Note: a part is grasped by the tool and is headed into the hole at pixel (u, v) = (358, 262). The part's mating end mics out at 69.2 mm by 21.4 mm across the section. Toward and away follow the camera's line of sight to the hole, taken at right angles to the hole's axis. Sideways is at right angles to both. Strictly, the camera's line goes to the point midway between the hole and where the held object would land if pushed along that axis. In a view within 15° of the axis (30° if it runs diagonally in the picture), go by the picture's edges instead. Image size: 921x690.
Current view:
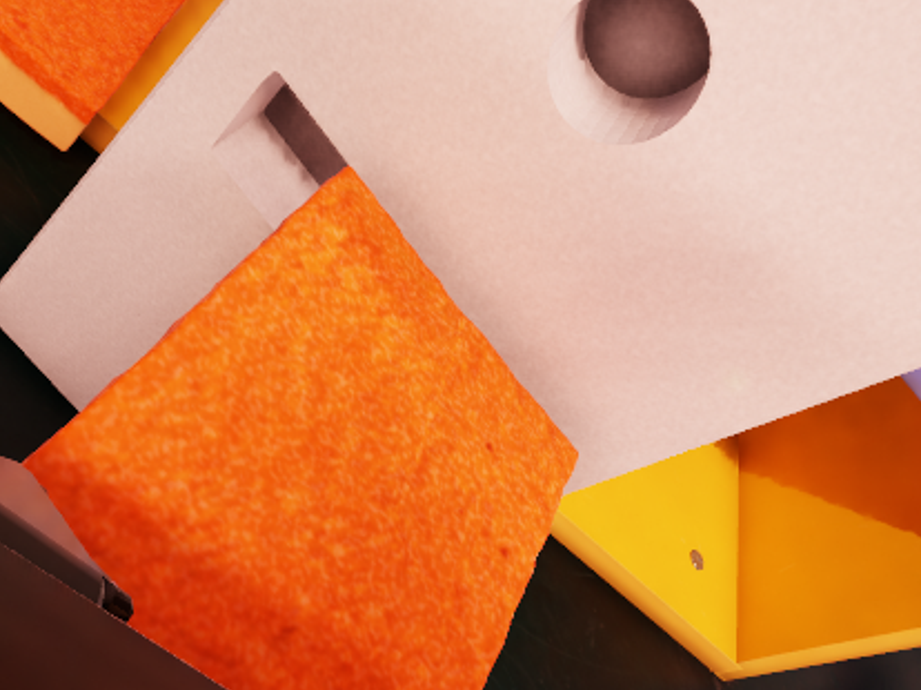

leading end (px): (433, 341)
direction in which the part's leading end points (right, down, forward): [0.46, -0.62, 0.64]
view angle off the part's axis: 36°
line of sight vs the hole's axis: 36°
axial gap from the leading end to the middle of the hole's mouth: 5 mm
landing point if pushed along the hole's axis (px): (442, 329)
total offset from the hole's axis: 20 mm
